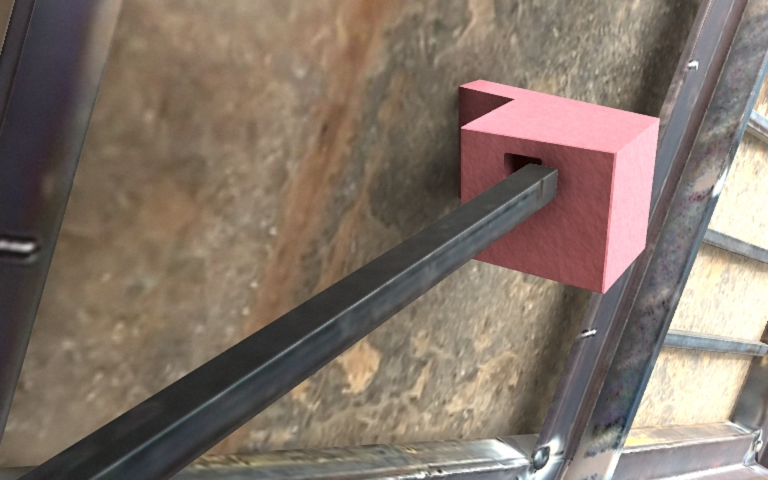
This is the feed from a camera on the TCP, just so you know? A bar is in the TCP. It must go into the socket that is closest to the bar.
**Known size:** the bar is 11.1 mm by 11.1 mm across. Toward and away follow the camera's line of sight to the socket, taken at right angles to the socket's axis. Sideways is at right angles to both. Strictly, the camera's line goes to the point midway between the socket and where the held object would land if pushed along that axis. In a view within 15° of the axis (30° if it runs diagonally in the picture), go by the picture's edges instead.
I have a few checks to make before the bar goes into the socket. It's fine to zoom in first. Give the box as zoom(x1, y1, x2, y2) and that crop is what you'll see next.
zoom(470, 130, 600, 260)
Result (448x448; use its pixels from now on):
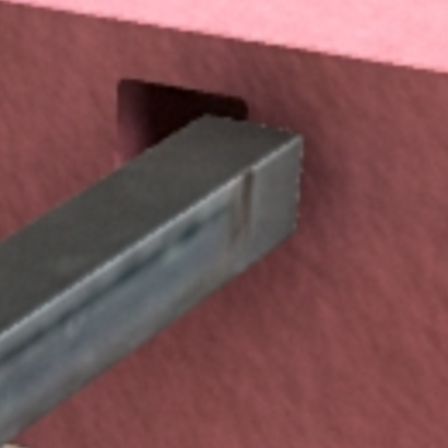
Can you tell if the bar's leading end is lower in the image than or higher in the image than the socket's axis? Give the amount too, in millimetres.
5.7 mm lower
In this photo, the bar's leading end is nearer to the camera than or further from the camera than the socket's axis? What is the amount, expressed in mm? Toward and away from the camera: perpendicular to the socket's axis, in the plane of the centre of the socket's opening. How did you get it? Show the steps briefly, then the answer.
Leading end at x=250, y=173, socket at x=179, y=155
Gap along the axis ≈ 1.7 mm
Pushed straight in, it lands at x=258, y=168
Its miss has a component of 56.1 px nearer to the camera
Scale that way ≈ 8.5 px/mm
Offset = 56.1 / 8.5 = 6.6 mm
So: 6.6 mm nearer
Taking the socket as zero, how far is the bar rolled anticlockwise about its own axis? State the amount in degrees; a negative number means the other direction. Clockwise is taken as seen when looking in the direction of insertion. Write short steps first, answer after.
Across its leading end, its midline runs from x=247, y=224 to x=254, y=121
Matched to the socket, that would run from x=247, y=225 to x=253, y=121
So it's rolled about 1° clockwise
So: -1
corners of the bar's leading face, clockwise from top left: x=203, y=111, x=305, y=131, x=297, y=236, x=197, y=214
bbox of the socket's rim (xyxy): [114, 76, 248, 234]
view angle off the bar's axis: 31 degrees
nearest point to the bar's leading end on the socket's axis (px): x=171, y=160
